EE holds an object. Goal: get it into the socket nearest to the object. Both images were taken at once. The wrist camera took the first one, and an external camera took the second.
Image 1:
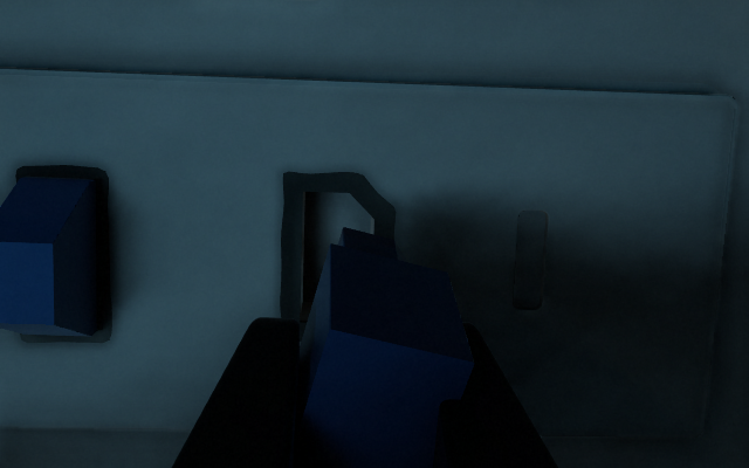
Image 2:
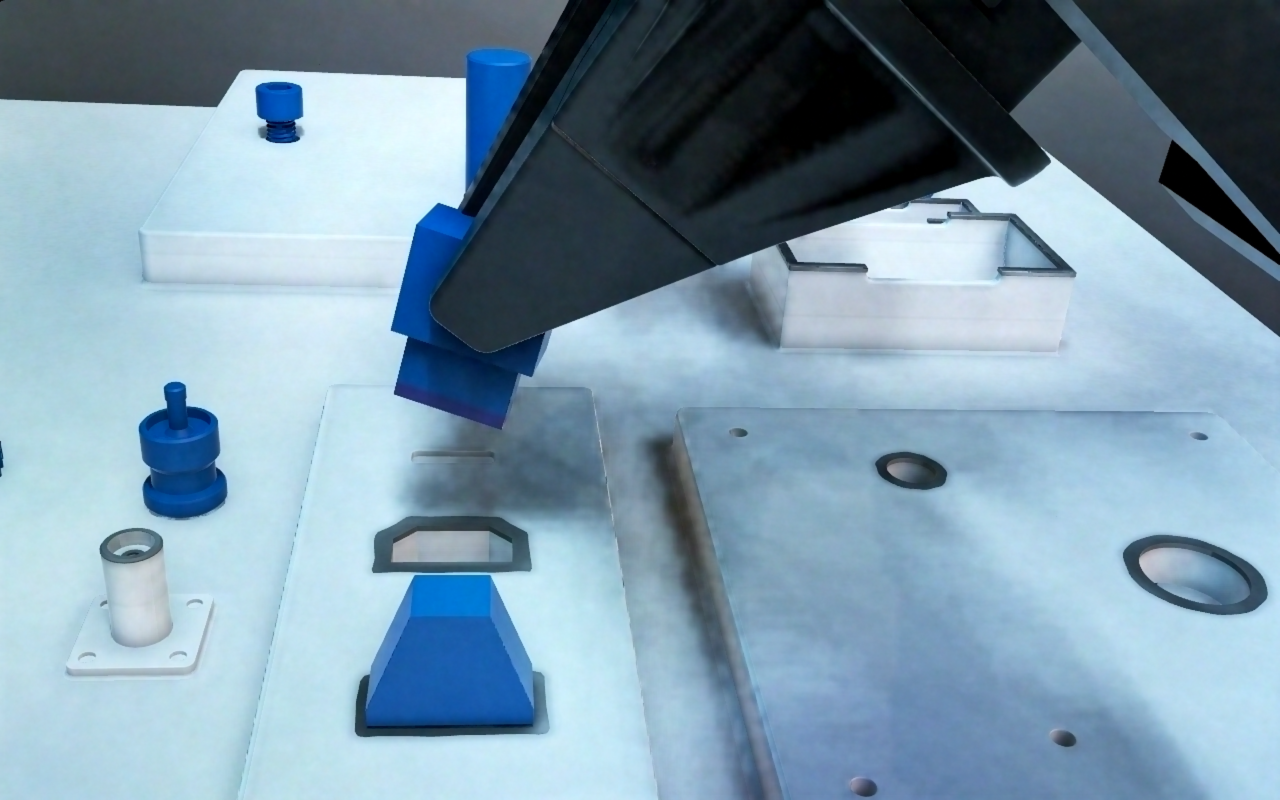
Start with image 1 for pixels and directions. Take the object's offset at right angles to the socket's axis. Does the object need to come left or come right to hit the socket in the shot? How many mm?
Left, 2 mm
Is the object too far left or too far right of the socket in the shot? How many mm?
Right, 2 mm
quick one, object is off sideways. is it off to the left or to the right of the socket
to the right
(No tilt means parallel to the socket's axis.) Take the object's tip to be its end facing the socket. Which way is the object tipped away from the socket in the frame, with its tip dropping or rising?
rising
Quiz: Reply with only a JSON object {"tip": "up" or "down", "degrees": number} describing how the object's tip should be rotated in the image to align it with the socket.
{"tip": "down", "degrees": 13.3}
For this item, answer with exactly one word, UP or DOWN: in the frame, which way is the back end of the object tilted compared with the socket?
DOWN
